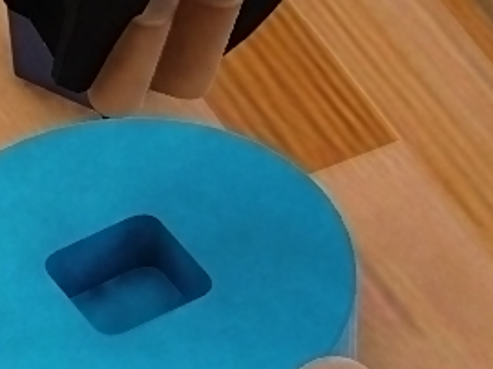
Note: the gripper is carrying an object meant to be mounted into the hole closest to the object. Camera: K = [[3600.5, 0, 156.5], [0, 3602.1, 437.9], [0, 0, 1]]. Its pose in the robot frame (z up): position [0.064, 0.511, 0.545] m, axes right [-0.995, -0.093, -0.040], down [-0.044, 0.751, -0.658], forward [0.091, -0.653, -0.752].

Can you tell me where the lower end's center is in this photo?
[125, 62]
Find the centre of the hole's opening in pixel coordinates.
[127, 274]
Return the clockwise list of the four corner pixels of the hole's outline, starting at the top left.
[36, 260], [148, 207], [219, 287], [106, 342]
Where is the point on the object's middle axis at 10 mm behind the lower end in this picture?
[138, 24]
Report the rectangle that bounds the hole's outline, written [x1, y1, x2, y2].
[36, 207, 219, 342]
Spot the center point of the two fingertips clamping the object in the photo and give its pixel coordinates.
[121, 31]
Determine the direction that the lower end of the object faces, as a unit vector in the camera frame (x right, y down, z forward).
[-0.25, 0.64, 0.73]
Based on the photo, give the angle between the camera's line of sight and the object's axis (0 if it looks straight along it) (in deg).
49
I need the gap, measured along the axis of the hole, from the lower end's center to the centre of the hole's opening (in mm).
53
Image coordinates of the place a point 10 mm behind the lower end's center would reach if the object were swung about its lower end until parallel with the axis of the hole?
[122, 22]
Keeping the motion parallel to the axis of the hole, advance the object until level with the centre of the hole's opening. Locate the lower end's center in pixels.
[137, 255]
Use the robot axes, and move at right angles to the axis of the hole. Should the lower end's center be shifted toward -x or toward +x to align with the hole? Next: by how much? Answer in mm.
1 mm +x
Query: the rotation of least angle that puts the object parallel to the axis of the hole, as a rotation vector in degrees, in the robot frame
[-2, 17, 0]
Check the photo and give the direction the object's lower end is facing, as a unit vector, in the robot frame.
[0.29, 0.03, -0.96]
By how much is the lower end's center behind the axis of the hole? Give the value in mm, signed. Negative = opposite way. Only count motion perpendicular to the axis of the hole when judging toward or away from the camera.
+5
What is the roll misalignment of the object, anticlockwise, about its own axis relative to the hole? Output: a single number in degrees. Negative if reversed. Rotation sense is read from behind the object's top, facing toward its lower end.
+2
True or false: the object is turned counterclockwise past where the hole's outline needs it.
True
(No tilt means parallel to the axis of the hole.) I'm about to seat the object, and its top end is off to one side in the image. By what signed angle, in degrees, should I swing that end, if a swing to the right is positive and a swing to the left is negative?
-17°
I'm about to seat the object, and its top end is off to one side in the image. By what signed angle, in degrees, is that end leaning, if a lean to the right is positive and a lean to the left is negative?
17°
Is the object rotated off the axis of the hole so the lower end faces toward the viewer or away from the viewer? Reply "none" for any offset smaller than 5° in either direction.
none
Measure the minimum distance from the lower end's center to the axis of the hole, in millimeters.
5
